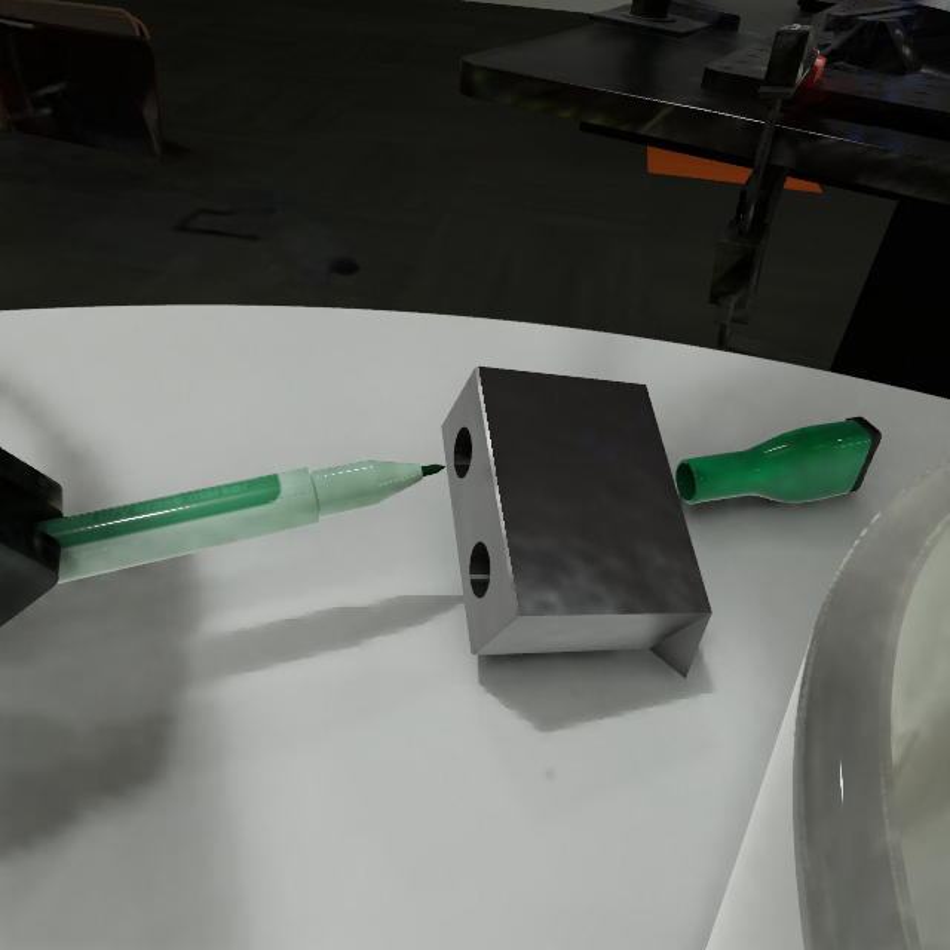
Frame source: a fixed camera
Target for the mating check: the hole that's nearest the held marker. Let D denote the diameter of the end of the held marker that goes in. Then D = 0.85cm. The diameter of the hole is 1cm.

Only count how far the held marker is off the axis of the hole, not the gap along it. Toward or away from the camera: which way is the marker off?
Toward the camera

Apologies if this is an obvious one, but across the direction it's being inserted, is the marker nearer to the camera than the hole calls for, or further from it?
nearer

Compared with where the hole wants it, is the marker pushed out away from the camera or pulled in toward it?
Pulled in

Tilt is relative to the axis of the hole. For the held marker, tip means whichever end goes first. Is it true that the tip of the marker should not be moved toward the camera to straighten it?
Yes

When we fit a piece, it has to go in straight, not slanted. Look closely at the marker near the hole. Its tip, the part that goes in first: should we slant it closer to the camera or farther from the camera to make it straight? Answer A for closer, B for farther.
B

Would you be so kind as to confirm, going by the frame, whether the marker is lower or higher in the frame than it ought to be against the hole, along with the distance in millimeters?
Lower, 3 mm

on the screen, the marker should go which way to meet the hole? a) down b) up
b

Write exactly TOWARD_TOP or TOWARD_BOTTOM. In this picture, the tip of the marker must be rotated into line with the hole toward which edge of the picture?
TOWARD_BOTTOM

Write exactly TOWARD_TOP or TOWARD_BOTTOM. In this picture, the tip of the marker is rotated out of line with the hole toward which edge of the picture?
TOWARD_TOP

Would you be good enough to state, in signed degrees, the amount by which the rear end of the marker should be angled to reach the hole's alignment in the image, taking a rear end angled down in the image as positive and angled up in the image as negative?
-15°
